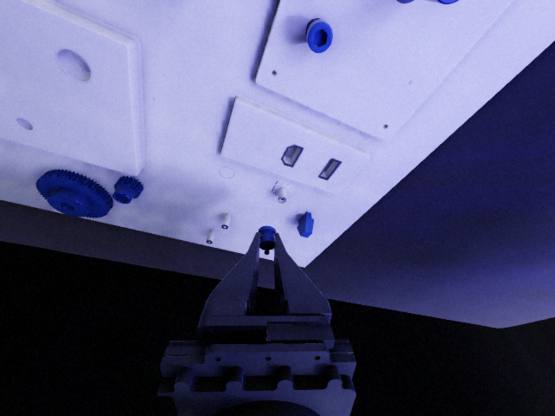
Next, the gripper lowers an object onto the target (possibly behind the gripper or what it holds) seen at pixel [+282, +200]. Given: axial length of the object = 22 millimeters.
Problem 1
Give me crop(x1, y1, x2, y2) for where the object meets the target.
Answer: crop(210, 160, 310, 260)
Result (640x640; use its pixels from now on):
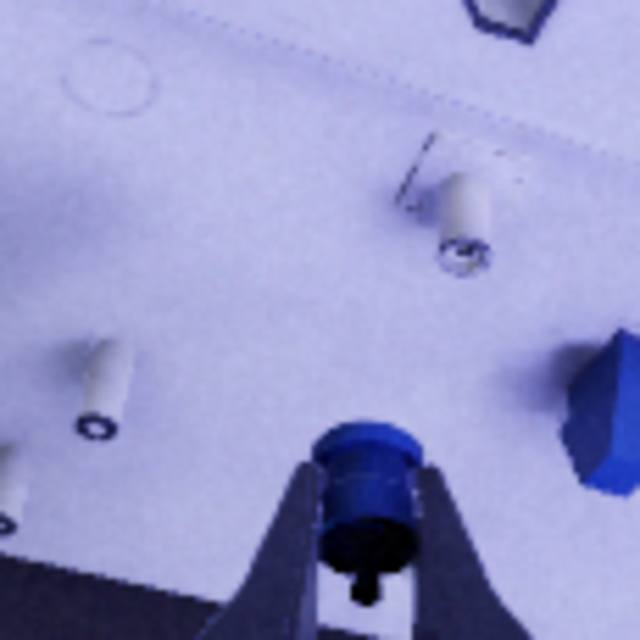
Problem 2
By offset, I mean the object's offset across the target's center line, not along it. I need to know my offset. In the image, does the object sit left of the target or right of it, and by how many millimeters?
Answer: Left of it, 13 mm
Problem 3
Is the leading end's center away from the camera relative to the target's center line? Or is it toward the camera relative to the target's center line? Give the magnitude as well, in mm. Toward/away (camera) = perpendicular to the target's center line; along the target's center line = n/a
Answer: 5 mm toward
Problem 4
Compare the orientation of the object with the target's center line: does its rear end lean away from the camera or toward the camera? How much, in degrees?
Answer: 2° toward
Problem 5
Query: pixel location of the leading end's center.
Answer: (367, 453)
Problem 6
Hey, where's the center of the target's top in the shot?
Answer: (464, 259)
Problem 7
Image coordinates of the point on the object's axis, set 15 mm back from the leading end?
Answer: (364, 550)
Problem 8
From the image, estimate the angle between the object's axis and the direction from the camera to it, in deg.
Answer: 52
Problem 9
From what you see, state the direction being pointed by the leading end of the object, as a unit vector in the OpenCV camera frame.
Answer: [-0.01, -0.72, 0.70]
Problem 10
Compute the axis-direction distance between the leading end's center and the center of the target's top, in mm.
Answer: 40
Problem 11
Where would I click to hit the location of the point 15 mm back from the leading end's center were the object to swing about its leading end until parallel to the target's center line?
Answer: (361, 552)
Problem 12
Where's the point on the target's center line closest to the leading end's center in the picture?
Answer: (464, 477)
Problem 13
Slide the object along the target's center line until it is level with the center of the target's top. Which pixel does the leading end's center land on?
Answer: (380, 234)
